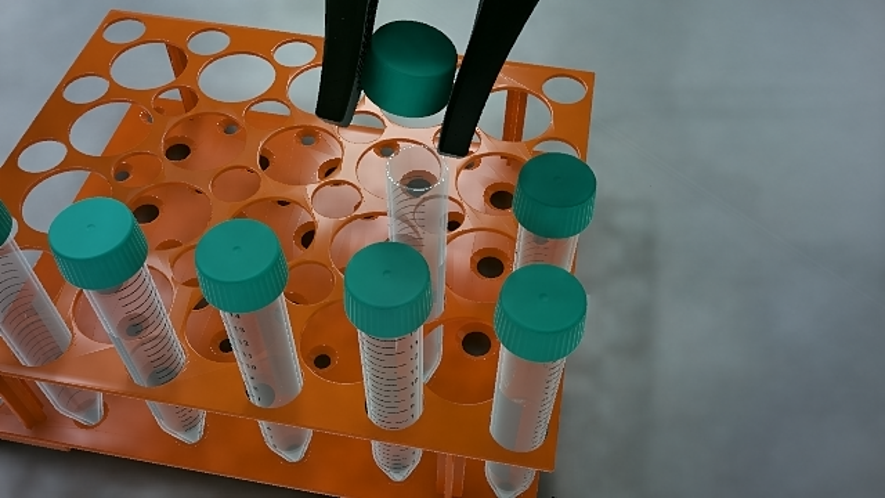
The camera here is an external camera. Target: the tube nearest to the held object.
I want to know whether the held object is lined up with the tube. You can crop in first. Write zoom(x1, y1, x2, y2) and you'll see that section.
zoom(280, 70, 510, 300)
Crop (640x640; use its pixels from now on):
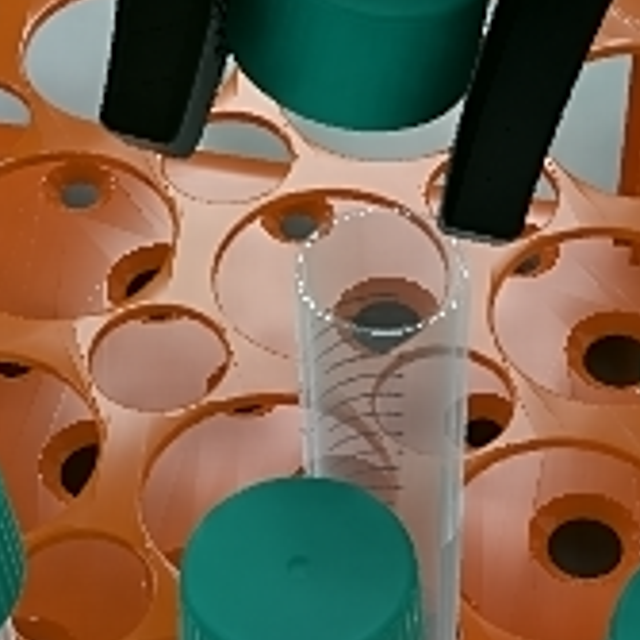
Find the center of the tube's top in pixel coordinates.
[382, 270]
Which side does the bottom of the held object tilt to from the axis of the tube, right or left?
left
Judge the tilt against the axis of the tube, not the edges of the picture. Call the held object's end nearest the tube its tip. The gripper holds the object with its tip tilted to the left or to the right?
The tip is tilted to the left.
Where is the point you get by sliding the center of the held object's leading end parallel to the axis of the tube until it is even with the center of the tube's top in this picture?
[355, 266]
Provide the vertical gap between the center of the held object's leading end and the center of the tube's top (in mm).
26.9
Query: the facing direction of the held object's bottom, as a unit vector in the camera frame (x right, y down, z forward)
[-0.21, 0.59, 0.78]
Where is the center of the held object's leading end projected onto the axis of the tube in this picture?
[380, 46]
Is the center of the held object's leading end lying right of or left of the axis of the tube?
left
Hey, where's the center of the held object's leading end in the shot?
[351, 42]
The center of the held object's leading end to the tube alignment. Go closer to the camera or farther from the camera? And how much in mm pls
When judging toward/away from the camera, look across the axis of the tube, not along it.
0.6 mm closer
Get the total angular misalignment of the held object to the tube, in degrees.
11
